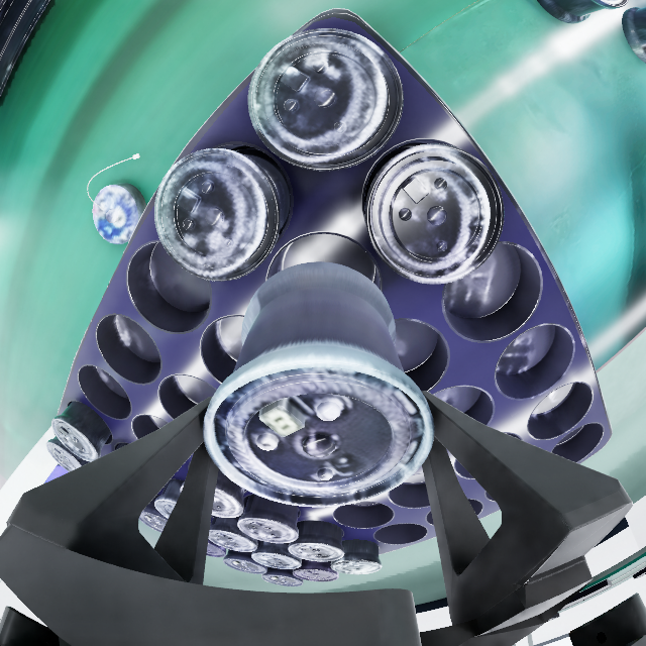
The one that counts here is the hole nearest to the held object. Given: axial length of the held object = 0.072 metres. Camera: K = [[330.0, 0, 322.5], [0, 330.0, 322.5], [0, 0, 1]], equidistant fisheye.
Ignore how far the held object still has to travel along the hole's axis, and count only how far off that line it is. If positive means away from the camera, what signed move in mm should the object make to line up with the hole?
+4.6 mm
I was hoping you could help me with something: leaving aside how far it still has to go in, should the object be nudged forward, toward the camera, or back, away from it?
back
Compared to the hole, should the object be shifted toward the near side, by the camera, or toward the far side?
Toward the far side, 4.6 mm.
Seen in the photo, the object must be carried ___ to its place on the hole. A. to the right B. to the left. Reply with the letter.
B
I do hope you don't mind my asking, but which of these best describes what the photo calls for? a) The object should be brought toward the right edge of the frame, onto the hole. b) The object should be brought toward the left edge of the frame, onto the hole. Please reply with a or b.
b
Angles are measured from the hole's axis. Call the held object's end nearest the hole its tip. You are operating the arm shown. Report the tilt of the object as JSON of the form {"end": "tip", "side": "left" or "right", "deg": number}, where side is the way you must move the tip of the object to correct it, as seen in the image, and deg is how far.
{"end": "tip", "side": "right", "deg": 5}
